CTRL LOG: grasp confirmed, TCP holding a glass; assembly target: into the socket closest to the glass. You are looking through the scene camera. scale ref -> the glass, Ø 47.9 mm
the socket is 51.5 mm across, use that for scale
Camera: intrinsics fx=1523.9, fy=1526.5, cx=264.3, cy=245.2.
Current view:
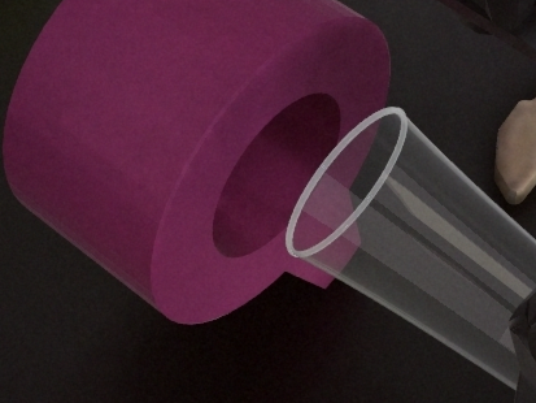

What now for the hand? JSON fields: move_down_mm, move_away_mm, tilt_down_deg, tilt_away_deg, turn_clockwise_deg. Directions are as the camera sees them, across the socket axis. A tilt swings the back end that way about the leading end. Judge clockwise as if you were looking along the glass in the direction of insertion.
{"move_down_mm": 9.0, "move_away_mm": -0.1, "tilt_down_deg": -3, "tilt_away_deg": -4, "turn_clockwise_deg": 0}

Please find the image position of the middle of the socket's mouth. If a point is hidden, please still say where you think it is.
(278, 176)

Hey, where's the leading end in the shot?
(345, 181)

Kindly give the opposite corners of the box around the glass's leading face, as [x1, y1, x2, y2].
[284, 105, 403, 254]

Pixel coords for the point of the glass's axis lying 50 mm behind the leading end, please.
(495, 295)

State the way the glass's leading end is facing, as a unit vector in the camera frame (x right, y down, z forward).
[-0.74, -0.59, 0.33]

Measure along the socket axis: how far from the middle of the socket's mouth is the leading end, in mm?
16.7 mm

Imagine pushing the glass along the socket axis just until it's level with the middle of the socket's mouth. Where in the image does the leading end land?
(297, 149)

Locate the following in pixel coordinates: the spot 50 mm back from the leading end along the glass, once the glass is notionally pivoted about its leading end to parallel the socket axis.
(498, 286)
